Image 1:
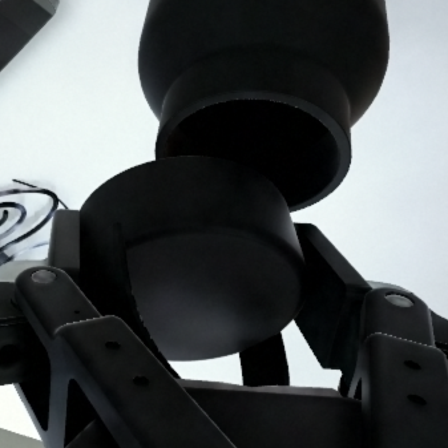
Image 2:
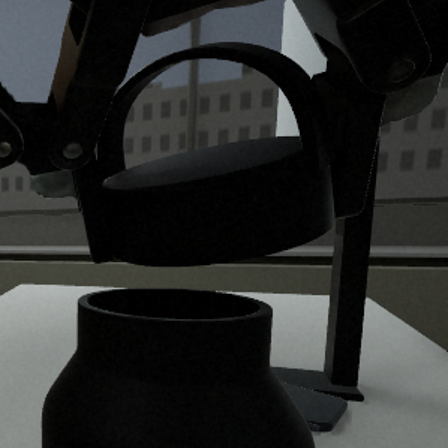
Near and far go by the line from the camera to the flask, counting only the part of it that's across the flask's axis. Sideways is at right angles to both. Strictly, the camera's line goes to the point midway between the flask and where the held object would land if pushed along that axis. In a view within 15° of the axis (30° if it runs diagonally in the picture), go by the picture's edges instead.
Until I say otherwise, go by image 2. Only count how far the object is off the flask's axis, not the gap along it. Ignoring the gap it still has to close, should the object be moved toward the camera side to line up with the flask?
Yes

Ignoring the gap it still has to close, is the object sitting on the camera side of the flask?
No

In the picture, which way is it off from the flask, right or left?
right

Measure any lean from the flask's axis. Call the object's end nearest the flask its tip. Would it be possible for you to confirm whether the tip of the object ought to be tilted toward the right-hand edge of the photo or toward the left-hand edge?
It ought to be tilted toward the left-hand edge.

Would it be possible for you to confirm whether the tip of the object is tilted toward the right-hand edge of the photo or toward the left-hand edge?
It is tilted toward the right-hand edge.

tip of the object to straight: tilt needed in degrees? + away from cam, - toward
-11°

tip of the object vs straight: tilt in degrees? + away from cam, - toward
+11°

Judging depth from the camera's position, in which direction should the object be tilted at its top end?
Away from the camera's position
